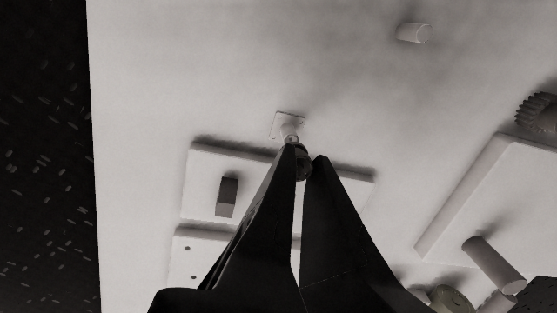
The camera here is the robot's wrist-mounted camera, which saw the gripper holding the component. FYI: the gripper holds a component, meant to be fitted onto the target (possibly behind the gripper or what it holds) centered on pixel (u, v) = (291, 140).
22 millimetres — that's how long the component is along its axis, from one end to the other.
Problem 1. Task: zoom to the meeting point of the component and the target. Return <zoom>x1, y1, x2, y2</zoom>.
<zoom>240, 100, 340, 200</zoom>
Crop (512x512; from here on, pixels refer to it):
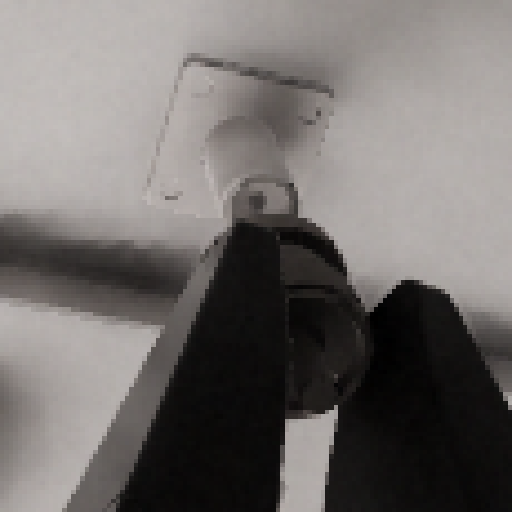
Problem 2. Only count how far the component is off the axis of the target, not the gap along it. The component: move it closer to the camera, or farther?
Closer
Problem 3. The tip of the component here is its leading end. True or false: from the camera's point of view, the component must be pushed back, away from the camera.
False
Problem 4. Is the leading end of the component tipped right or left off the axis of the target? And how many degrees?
Left, 3 degrees
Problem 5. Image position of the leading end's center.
[268, 280]
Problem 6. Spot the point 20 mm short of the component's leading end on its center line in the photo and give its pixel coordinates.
[313, 384]
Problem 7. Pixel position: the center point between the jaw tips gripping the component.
[297, 281]
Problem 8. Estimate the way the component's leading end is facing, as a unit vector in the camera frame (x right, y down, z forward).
[-0.14, -0.44, 0.89]
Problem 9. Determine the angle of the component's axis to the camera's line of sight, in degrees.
28 degrees
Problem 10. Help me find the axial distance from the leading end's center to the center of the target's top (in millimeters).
8.2 mm
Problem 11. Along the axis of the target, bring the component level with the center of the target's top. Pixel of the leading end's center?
[256, 242]
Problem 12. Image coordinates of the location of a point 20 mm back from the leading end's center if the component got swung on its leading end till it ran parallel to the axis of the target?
[305, 394]
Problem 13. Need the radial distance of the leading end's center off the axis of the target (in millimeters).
3.6 mm
